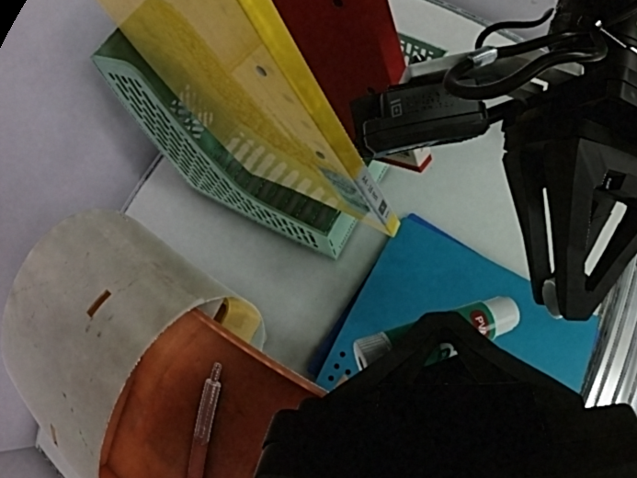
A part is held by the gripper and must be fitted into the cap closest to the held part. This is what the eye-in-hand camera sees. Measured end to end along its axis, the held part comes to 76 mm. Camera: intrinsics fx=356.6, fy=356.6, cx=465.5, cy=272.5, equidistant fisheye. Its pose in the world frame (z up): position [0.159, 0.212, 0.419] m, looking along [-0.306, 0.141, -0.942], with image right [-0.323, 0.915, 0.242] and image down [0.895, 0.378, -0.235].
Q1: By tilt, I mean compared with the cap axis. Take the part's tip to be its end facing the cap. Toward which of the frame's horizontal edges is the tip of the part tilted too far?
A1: Toward the top edge

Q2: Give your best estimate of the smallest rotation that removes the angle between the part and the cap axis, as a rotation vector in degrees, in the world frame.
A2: [13, 9, -5]

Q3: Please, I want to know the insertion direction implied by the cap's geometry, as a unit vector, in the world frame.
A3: [-0.57, 0.82, 0.04]

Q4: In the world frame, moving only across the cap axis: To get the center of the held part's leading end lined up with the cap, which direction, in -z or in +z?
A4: +z

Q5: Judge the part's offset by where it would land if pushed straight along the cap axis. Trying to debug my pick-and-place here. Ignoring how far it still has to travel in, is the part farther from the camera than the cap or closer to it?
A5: Farther

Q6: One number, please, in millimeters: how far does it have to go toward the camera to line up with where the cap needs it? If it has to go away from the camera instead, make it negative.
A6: +7.8 mm

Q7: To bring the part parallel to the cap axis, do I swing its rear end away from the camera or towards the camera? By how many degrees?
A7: 16 degrees away
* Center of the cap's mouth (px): (551, 299)
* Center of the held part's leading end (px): (509, 311)
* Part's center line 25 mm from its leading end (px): (467, 327)
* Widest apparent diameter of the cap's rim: 36 px
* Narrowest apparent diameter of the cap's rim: 16 px
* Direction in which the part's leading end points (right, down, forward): [0.83, -0.23, 0.51]

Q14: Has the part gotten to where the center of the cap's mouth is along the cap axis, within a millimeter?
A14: No
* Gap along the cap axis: 20.1 mm
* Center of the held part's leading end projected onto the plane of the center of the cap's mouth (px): (545, 301)
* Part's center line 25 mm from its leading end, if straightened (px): (461, 324)
